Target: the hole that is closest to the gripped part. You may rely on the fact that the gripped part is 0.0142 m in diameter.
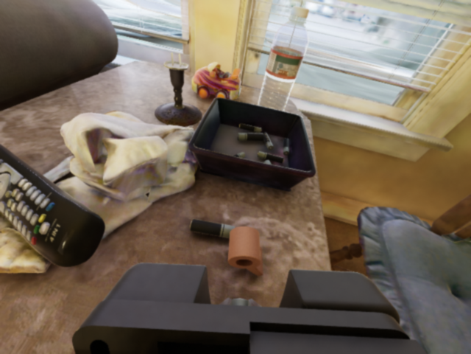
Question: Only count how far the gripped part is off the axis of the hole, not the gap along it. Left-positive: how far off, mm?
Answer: 2.9 mm
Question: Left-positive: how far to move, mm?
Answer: -2.9 mm
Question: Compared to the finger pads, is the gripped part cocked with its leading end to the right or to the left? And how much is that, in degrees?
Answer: Hard to tell from this view: probably between 23 degrees left and 19 degrees right. I'd look again from closer, or from another side.
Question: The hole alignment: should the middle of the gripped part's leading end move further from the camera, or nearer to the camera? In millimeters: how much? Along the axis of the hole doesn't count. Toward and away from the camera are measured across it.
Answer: Can't tell exactly from this view: probably between 3.0 mm further and 13.0 mm further. I'd look again from closer, or from another side.
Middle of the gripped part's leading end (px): (239, 298)
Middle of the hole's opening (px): (244, 262)
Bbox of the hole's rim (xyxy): [235, 259, 252, 266]
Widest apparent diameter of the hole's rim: 17 px
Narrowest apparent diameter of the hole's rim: 7 px
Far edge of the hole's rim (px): (244, 266)
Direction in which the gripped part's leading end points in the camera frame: [0.06, -0.71, 0.70]
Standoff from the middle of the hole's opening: 28.9 mm
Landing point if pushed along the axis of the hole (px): (240, 260)
